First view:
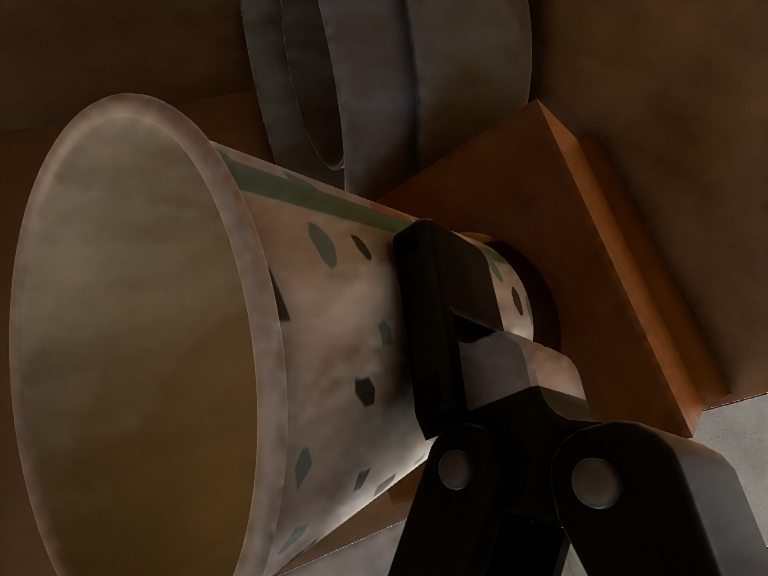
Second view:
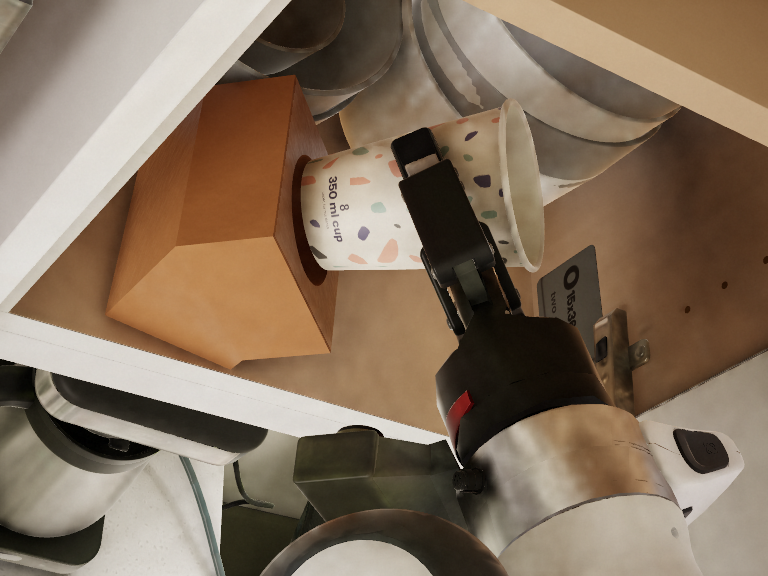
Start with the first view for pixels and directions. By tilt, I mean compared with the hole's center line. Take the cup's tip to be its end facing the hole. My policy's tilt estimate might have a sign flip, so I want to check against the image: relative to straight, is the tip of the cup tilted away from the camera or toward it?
The tip is tilted toward the camera.

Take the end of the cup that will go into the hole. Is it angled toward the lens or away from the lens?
Toward the lens

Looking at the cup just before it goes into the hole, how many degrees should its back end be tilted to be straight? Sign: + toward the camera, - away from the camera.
+4°

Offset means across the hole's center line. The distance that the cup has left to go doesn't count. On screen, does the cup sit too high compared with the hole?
Yes

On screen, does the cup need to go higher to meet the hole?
No

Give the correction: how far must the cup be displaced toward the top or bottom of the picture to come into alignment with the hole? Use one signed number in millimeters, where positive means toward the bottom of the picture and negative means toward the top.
+3 mm

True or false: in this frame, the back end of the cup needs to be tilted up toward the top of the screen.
True

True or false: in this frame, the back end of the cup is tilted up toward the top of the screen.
False
